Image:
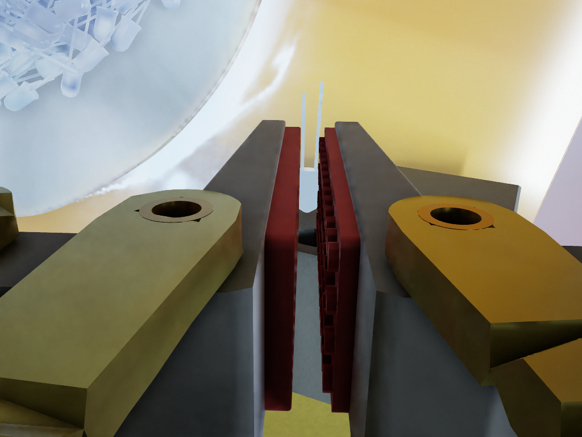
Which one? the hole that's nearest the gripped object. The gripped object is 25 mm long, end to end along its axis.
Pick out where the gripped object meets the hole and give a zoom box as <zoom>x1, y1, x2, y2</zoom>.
<zoom>110, 70, 400, 360</zoom>
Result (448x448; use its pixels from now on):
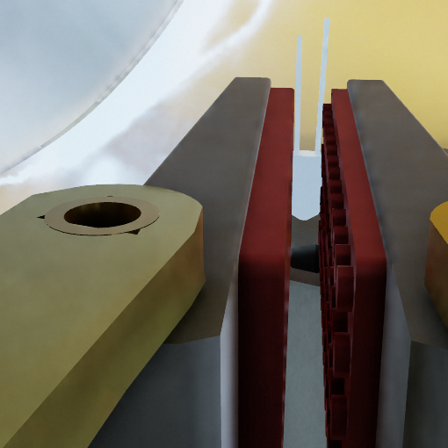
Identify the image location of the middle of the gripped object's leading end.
[303, 219]
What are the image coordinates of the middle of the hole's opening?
[316, 258]
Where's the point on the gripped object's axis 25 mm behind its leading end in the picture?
[314, 19]
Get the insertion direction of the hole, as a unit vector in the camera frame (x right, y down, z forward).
[-0.03, 0.92, 0.40]
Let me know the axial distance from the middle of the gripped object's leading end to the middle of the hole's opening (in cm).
0.84 cm
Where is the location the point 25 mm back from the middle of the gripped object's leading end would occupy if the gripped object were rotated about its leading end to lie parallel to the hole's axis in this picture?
[313, 22]
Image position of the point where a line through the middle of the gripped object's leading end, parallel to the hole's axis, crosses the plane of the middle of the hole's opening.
[300, 277]
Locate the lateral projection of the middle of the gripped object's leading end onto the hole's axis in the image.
[319, 201]
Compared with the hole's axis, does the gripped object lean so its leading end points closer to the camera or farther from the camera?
closer
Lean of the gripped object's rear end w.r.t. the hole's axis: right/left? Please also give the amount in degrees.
0 degrees
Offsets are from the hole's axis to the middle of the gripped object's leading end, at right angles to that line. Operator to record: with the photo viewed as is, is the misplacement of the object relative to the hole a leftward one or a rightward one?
Leftward
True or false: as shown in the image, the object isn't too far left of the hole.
False
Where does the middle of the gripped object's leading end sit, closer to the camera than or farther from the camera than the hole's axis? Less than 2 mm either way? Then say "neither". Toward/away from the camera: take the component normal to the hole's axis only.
closer
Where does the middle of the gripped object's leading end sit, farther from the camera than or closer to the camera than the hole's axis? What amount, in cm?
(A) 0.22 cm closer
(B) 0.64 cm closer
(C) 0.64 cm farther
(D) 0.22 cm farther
B
